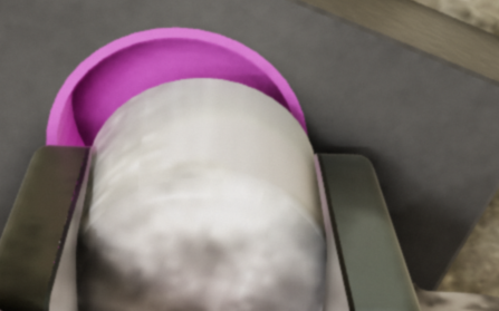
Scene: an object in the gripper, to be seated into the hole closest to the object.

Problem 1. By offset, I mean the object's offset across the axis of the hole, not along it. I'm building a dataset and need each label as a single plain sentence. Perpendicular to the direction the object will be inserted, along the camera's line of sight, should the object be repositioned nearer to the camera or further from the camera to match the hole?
It should be repositioned nearer to the camera.
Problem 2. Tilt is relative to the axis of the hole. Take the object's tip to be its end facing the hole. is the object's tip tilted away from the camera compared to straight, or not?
no
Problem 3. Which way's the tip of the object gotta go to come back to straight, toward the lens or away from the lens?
Away
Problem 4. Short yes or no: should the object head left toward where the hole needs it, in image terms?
Yes
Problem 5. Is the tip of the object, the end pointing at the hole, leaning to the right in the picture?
No
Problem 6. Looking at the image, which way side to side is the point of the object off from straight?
Left
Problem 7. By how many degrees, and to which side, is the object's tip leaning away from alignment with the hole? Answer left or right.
2 degrees, left
